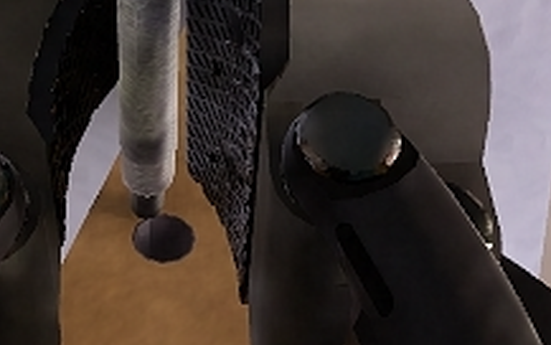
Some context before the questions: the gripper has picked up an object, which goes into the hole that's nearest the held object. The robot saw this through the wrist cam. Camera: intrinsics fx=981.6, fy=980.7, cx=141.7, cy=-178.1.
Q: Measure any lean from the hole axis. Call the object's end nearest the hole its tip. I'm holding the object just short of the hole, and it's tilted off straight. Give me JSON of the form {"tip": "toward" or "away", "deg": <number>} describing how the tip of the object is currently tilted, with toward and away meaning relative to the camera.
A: {"tip": "away", "deg": 17}
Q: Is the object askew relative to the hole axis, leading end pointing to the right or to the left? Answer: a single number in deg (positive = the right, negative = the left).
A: -1
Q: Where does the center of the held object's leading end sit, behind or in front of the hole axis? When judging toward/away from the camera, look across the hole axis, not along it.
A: behind
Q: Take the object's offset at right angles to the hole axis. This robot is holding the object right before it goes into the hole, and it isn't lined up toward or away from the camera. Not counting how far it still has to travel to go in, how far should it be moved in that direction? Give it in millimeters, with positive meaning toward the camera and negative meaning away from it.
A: +6.4 mm
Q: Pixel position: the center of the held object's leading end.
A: x=146, y=203
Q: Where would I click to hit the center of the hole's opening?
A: x=163, y=237
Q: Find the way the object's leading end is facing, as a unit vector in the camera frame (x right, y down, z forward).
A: [-0.01, 0.77, 0.64]
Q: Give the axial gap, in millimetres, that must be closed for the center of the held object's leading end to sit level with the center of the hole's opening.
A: 1.5 mm
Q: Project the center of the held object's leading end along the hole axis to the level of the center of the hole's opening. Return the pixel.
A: x=146, y=209
